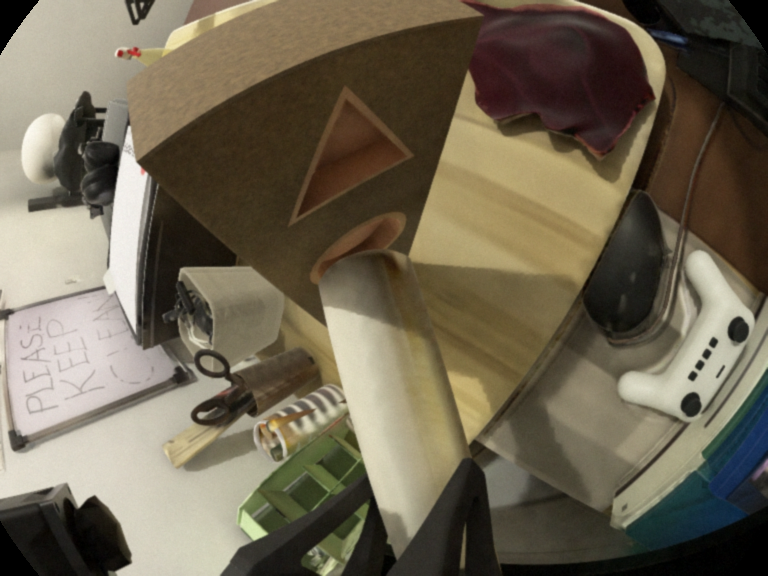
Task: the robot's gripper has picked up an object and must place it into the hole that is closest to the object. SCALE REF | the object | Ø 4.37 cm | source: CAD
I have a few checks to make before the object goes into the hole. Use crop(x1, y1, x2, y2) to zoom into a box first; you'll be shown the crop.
crop(210, 130, 630, 550)
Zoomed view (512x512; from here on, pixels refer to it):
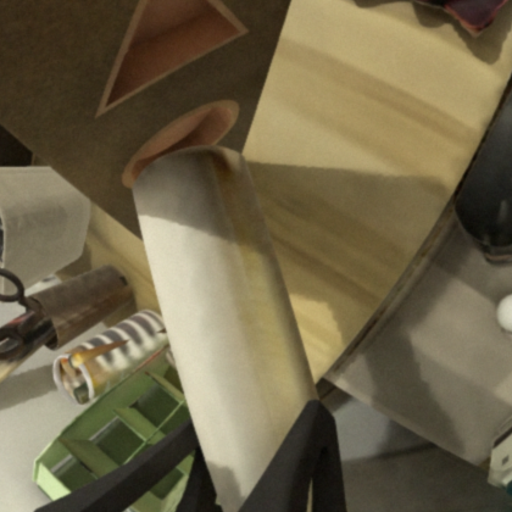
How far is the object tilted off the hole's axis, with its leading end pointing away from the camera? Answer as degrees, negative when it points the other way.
7.7
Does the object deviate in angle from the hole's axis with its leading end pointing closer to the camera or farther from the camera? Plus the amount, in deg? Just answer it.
farther, 7.7°
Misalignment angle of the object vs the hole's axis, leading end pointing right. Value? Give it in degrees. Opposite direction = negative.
17.9
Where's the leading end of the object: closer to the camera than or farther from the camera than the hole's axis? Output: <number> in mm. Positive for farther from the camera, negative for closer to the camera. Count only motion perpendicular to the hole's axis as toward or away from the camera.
-6.1
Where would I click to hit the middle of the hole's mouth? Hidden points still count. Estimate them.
[183, 146]
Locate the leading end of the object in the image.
[187, 168]
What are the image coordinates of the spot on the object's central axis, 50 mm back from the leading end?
[223, 297]
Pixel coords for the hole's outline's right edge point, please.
[232, 112]
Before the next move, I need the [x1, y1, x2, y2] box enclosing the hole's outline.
[131, 107, 231, 182]
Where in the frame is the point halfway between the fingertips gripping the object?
[263, 413]
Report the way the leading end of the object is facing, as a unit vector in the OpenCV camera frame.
[-0.27, -0.92, 0.29]
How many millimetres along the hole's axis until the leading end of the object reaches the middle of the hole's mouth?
9.9 mm
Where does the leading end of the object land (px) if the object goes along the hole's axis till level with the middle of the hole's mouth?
[173, 147]
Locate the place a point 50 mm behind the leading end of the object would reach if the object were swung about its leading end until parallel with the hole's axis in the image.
[264, 278]
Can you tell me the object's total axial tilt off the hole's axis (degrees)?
19.5°
